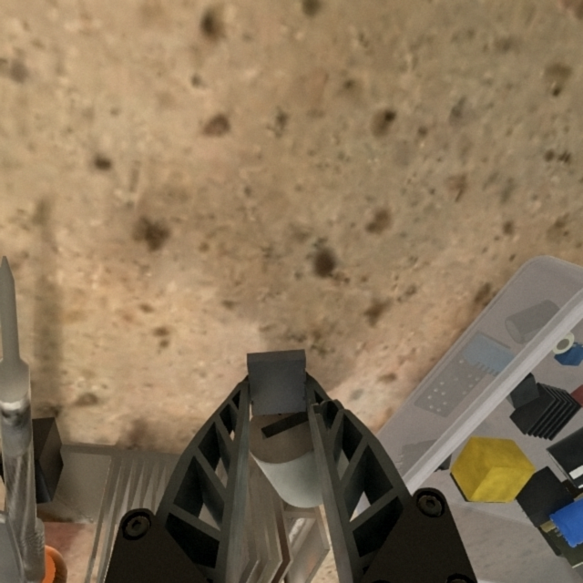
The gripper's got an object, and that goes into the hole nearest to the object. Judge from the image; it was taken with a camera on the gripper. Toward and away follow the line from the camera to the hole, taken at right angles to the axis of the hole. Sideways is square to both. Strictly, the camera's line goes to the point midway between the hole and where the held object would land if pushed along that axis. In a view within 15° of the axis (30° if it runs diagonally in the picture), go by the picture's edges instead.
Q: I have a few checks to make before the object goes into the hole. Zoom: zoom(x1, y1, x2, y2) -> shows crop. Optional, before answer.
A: zoom(200, 340, 340, 480)
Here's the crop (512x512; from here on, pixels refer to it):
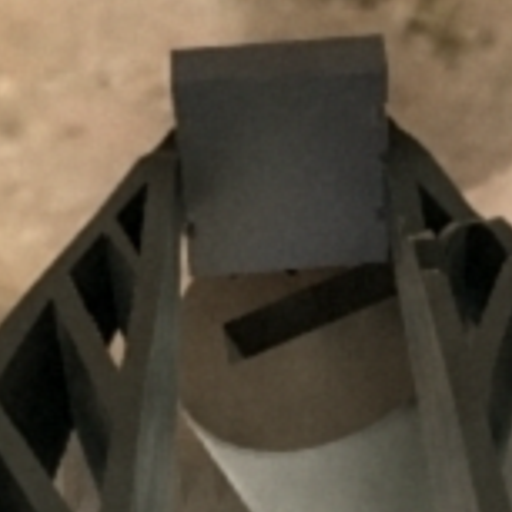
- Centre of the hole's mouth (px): x=317, y=305
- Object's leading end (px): x=287, y=272
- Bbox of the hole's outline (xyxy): [221, 245, 416, 366]
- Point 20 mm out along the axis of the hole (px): x=239, y=173
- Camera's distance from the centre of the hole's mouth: 16.8 cm
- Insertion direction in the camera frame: [0.36, 0.78, 0.52]
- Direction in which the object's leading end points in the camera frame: [0.02, 0.84, 0.54]
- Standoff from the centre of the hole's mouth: 3.2 mm
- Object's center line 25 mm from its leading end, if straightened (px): x=186, y=102
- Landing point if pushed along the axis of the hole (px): x=299, y=292
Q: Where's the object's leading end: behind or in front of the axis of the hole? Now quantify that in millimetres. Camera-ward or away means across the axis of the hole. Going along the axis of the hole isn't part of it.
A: Behind, 2.9 mm
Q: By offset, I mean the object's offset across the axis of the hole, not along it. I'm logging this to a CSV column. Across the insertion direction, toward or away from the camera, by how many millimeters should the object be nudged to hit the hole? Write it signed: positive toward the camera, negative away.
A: 2.9
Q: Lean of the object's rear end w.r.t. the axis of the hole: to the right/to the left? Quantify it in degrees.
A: Right, 18 degrees
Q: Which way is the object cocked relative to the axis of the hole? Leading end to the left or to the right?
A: Left
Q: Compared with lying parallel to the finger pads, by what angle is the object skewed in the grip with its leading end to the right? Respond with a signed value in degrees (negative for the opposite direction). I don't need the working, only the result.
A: 0
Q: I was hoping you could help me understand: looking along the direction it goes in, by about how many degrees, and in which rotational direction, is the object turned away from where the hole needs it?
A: 6° clockwise
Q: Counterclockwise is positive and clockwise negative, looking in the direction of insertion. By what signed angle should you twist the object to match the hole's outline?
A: +6°
